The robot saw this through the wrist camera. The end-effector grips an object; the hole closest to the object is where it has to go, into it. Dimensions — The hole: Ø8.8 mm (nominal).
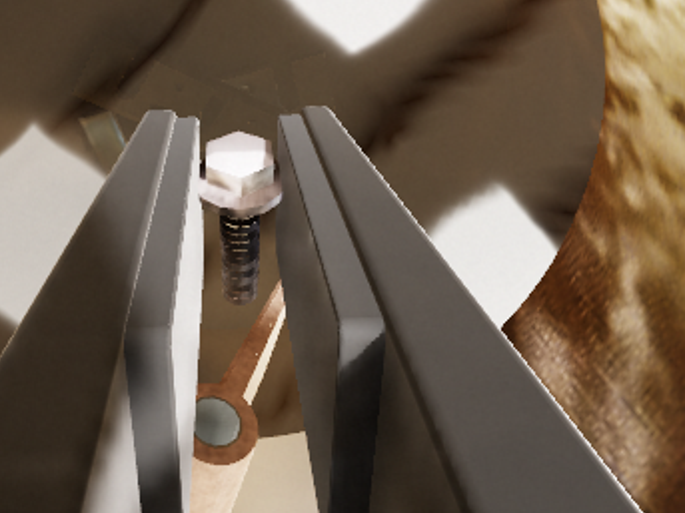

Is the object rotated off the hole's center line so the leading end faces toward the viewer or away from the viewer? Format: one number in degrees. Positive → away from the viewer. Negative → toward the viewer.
16
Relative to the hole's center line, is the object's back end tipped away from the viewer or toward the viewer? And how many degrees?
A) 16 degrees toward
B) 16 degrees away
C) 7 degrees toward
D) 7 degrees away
A
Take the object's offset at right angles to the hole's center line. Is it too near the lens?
No
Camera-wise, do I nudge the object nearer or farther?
nearer
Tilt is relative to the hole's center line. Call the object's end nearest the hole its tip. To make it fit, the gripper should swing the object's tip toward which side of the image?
Left
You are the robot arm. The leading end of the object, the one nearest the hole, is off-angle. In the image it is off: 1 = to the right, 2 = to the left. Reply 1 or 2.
1
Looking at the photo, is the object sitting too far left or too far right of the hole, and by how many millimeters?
Too far left, 3 mm
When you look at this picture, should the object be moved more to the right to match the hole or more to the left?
right
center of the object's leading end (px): [240, 293]
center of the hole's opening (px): [214, 420]
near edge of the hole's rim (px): [207, 443]
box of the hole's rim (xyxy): [189, 398, 239, 445]
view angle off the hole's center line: 41 degrees
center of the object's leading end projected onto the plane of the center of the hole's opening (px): [203, 406]
